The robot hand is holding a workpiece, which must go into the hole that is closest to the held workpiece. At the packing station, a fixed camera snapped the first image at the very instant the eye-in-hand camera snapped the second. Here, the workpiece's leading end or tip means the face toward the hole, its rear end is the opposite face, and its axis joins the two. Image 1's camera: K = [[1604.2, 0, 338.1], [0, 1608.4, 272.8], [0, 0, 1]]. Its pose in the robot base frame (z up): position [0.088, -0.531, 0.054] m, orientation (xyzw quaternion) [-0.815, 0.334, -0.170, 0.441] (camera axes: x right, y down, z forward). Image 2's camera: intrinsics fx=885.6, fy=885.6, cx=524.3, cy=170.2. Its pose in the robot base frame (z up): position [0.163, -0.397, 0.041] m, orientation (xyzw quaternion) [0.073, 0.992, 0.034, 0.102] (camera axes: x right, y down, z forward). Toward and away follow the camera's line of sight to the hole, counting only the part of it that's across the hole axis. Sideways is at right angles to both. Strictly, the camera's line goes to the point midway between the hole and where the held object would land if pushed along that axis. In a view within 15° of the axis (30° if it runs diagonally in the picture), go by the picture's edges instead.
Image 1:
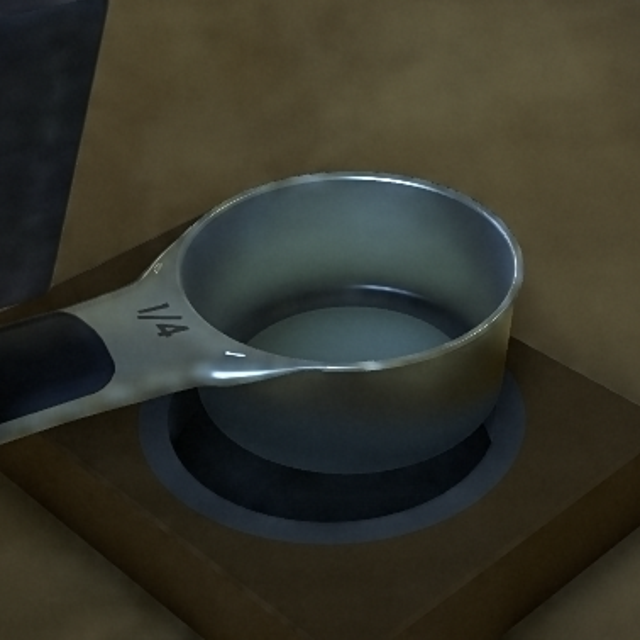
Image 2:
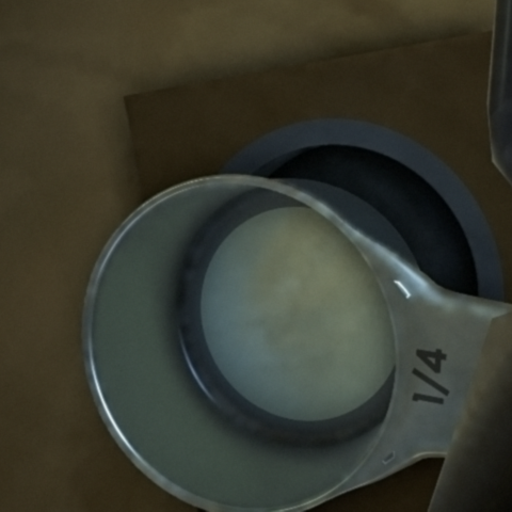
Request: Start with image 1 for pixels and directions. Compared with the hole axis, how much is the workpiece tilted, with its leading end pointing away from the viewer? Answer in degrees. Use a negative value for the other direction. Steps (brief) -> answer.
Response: If it were straight, the workpiece would be seen about 53° from end-on
It's seen about 52° from end-on
Its rear end leans 53 - 52 = 1° toward the viewer, so its leading end points away from the viewer
So: 1
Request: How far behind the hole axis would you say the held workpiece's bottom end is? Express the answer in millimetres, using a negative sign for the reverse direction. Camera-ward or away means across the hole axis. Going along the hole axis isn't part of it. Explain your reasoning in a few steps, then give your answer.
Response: Image 1: leading end at (349, 379), hole at (331, 410)
Image 2: leading end at (301, 313), hole at (336, 290)
Let g be the gap along the axis, d the offset away from image 1's camera, and s the offset to the right in image 1
s ≈ 3.2 mm
In image 1 it looks 5.3 mm out along the axis: 0.78 g + 0.62 d = 5.3
In image 2 it looks 0.9 mm across the axis (down is positive): 0.45 d - 0.89 s = 0.9
Solving: g = 0.2 mm, d = 8.3 mm
So: 8.3
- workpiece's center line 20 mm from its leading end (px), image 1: (347, 286)
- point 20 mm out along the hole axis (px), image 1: (329, 315)
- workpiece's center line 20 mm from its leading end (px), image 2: (252, 340)
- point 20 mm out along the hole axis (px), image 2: (290, 314)
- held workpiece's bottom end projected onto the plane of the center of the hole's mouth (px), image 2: (302, 313)
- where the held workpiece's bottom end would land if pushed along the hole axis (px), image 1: (349, 380)
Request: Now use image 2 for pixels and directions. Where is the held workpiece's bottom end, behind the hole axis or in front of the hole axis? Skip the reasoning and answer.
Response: behind
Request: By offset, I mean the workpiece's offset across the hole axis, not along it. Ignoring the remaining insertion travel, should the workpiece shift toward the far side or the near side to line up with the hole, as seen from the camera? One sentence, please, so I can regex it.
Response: It should shift toward the near side.
